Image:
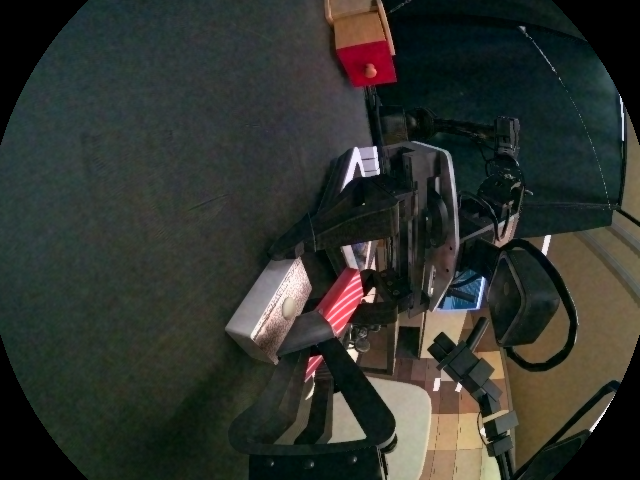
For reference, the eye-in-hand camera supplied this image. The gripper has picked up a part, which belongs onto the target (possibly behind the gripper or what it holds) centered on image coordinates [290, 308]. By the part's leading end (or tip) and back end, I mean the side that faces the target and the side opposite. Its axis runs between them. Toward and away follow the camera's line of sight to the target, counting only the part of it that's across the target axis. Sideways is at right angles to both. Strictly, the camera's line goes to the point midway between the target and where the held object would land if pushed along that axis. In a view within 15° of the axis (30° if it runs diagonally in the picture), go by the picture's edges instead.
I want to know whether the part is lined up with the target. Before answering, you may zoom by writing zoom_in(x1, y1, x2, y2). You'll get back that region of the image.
zoom_in(230, 260, 400, 430)
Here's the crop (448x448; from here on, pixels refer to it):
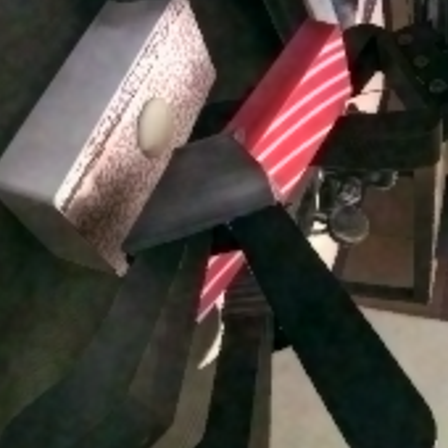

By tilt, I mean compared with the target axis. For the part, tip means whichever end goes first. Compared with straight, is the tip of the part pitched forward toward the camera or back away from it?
The tip is pitched back away from the camera.

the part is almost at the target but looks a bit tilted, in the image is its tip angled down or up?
its tip is angled up.

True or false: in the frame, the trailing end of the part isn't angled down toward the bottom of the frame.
False
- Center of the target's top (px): (159, 128)
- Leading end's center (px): (241, 157)
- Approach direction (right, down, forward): [-0.92, 0.01, 0.39]
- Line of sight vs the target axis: 60.6°
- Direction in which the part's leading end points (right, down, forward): [-0.81, -0.10, 0.58]

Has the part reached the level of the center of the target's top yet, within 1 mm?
No
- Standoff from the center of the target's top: 22 mm
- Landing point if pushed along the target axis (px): (159, 145)
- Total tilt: 14.0°
